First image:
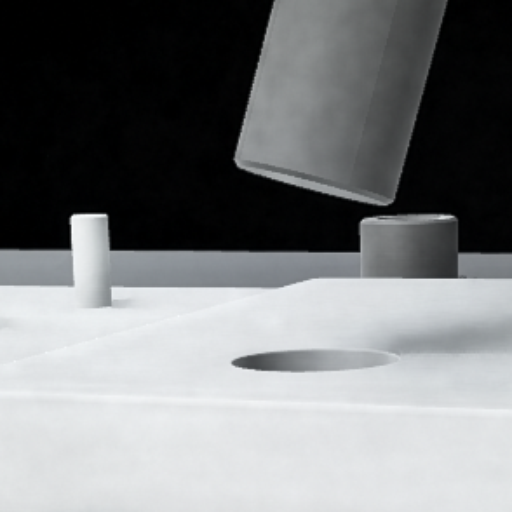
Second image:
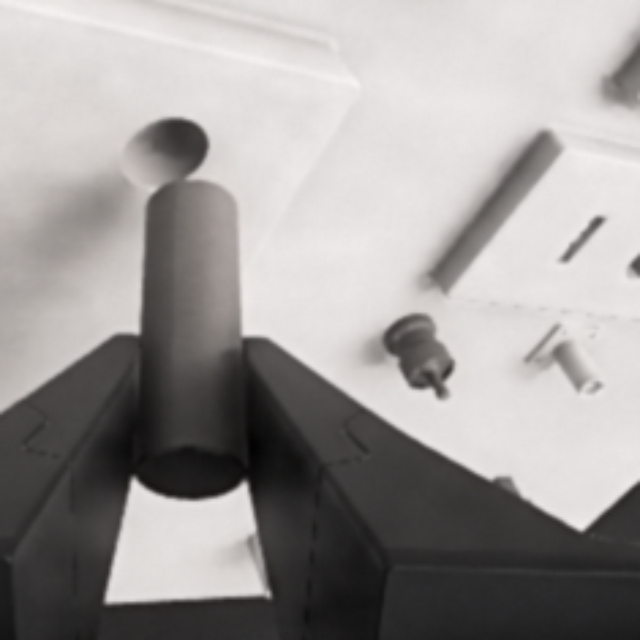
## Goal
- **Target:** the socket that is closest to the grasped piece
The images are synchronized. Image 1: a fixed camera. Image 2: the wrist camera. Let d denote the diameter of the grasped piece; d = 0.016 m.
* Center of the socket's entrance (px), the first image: (315, 359)
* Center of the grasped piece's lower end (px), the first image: (312, 185)
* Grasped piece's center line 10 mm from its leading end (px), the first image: (339, 83)
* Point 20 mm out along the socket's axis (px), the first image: (310, 156)
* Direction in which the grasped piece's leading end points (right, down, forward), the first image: [-0.25, 0.96, 0.13]
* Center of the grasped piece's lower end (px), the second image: (191, 208)
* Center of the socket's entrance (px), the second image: (165, 154)
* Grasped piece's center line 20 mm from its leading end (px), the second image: (191, 303)
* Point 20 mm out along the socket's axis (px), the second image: (195, 229)
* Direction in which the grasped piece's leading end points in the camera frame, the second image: [0.03, -0.72, 0.69]
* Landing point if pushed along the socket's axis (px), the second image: (165, 144)
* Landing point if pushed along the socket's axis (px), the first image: (316, 362)
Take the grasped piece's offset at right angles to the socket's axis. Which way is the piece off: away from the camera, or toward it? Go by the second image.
toward
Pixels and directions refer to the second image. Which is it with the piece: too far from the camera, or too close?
Too close to the camera, 2.3 mm.
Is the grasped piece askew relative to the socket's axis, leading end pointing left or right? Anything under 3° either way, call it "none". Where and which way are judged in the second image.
Right
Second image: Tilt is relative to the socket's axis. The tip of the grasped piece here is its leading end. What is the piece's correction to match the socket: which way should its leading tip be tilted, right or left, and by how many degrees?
Left, 17 degrees
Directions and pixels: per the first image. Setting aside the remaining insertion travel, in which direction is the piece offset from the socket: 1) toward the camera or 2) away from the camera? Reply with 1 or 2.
1
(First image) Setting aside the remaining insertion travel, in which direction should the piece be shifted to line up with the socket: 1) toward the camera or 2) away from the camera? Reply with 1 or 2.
2
